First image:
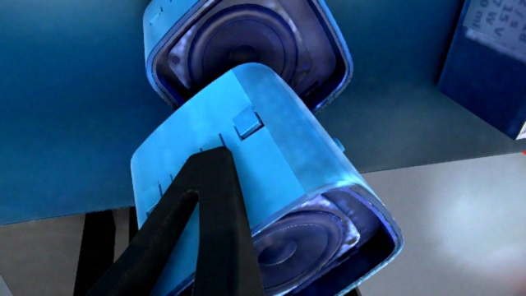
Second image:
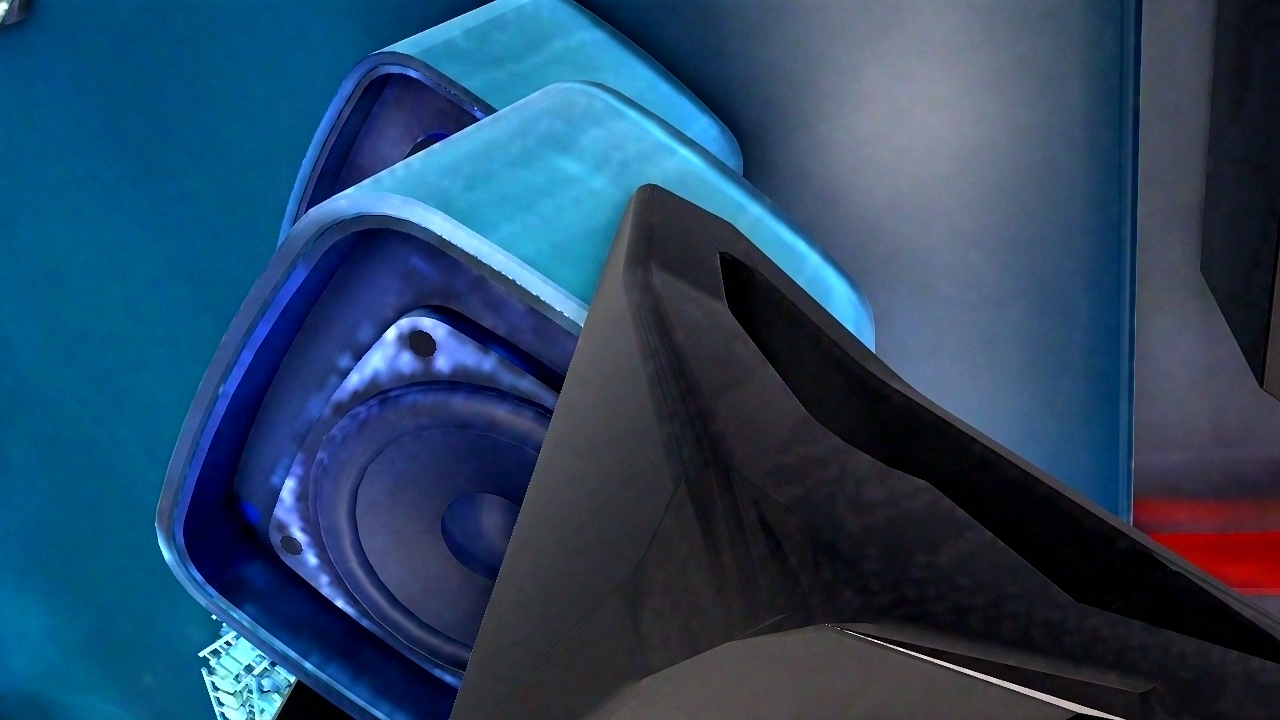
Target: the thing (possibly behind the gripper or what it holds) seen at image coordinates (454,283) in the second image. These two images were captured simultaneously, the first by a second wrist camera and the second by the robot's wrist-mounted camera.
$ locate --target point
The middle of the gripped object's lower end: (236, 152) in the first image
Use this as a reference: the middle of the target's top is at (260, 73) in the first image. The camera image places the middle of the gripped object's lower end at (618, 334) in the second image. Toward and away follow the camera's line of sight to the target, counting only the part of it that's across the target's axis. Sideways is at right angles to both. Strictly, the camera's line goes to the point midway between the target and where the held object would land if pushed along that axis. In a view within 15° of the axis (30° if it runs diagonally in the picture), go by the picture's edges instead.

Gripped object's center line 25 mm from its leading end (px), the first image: (254, 192)
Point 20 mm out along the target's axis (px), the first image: (275, 94)
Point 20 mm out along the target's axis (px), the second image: (401, 335)
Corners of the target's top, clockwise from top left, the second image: (370, 7), (710, 284), (518, 488), (252, 287)
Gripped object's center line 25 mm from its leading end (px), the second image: (576, 403)
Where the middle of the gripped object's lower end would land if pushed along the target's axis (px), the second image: (629, 316)
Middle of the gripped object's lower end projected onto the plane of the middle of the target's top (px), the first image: (232, 144)

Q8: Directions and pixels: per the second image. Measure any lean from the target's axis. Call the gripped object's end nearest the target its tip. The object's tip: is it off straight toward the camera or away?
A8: Away, by 7°.

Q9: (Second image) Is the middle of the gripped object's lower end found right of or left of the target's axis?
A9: Right

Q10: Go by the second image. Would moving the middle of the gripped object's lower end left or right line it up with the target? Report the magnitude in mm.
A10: 29.4 mm left

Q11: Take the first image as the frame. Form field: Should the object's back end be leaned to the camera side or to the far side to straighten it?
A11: The back end should be leaned 7° to the camera side.

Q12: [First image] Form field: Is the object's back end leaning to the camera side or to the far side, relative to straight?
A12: The back end leans 7° to the far side.
